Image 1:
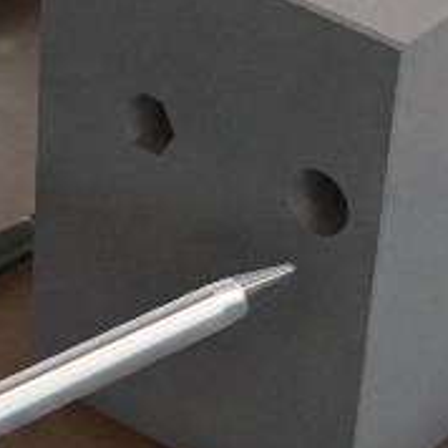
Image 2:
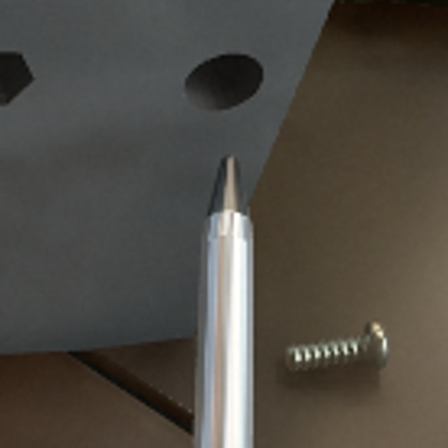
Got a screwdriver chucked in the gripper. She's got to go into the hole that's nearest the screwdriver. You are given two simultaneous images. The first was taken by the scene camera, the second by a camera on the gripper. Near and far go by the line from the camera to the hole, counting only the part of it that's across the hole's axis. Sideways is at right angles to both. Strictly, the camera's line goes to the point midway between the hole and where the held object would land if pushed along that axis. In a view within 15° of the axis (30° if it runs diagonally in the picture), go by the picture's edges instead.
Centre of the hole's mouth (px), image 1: (317, 202)
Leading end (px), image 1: (293, 269)
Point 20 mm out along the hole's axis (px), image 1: (183, 298)
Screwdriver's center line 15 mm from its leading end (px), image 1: (161, 331)
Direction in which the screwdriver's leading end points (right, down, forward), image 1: [0.69, -0.37, 0.62]
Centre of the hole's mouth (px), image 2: (223, 82)
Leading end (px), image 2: (229, 159)
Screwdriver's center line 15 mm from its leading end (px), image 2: (226, 310)
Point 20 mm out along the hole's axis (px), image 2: (289, 274)
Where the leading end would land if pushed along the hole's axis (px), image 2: (217, 123)
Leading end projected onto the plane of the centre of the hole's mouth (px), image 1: (320, 249)

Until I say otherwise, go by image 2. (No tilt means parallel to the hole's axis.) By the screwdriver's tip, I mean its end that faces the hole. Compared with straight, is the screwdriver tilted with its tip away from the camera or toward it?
It's tilted with its tip away from the camera.

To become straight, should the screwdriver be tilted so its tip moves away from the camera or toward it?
It should be tilted so its tip moves toward the camera.

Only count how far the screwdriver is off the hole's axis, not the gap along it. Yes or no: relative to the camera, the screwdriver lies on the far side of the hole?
Yes

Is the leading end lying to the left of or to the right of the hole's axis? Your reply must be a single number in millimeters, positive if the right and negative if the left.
-1.6

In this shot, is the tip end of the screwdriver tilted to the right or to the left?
It's tilted to the right.

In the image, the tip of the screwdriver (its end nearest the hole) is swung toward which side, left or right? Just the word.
right
